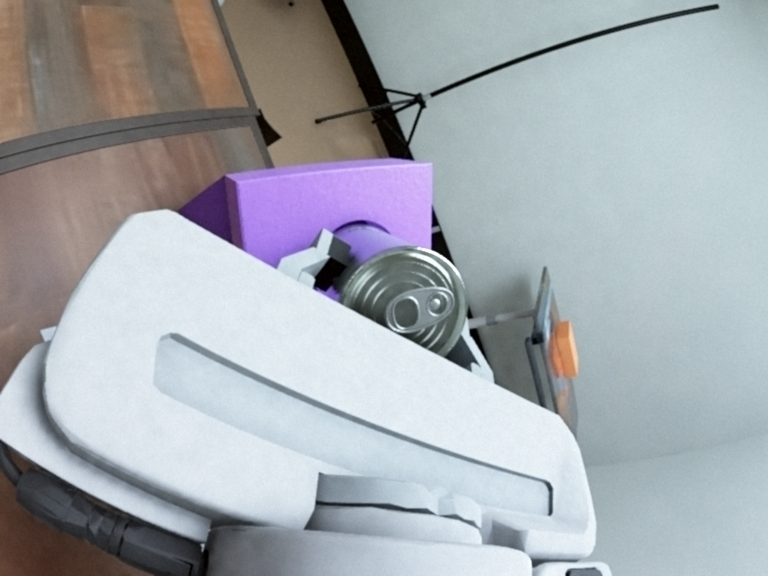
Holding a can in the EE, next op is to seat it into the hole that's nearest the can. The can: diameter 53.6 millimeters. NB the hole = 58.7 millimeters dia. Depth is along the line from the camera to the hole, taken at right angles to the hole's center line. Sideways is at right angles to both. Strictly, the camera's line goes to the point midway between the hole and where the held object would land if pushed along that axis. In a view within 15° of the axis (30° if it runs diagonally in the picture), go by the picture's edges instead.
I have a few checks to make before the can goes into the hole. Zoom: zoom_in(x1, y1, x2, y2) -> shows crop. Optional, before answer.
zoom_in(240, 120, 550, 430)
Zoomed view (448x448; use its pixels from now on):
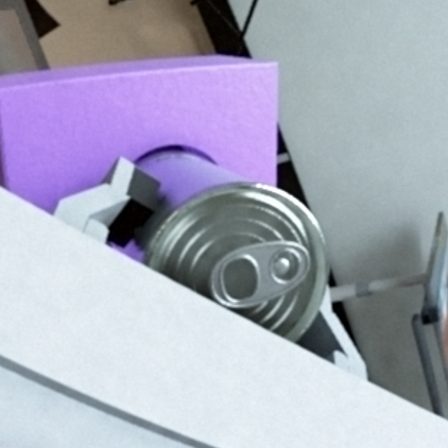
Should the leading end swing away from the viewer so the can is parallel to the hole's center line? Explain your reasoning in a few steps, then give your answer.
Leading end at (173, 215)
50 mm back along its center line: (203, 246)
If it were straight, that would be at (239, 259)
The difference has a component of 32.8 px toward the viewer
At about 2.33 px/mm, that's 32.8 / 2.33 = 14.1 mm
Its rear end leans asin(14.1 / 50) = 16° that way, so its leading end points away from the viewer
=> No
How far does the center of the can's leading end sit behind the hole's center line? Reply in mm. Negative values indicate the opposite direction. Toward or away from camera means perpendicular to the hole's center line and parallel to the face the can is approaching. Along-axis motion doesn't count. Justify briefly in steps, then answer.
Leading end at (173, 215), hole at (170, 211)
Gap along the axis ≈ 7.9 mm
Pushed straight in, it lands at (165, 209)
Its miss has a component of 5.1 px toward the viewer
Scale that way ≈ 1.99 px/mm
Offset = 5.1 / 1.99 = 2.6 mm
=> -2.6
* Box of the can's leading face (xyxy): [109, 150, 235, 277]
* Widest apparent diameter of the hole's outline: 137 px
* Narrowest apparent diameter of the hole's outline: 116 px
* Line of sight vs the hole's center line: 32 deg
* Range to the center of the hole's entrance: 23.9 cm
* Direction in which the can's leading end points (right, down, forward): [-0.26, -0.25, 0.93]
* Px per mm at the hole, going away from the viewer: 2.0
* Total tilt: 17 deg
